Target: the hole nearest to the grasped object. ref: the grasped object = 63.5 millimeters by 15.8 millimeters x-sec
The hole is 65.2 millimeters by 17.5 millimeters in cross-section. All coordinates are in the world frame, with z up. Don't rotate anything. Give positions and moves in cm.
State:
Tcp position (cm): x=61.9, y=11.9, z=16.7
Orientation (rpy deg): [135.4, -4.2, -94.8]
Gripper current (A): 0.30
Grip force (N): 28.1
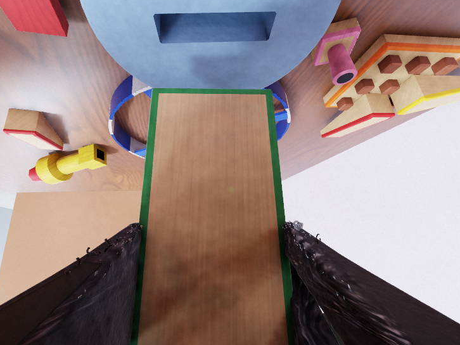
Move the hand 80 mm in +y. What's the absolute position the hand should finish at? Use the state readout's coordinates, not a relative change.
x=61.9, y=19.9, z=16.7
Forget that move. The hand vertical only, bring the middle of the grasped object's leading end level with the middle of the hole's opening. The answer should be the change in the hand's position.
x=0.0, y=0.0, z=-3.6
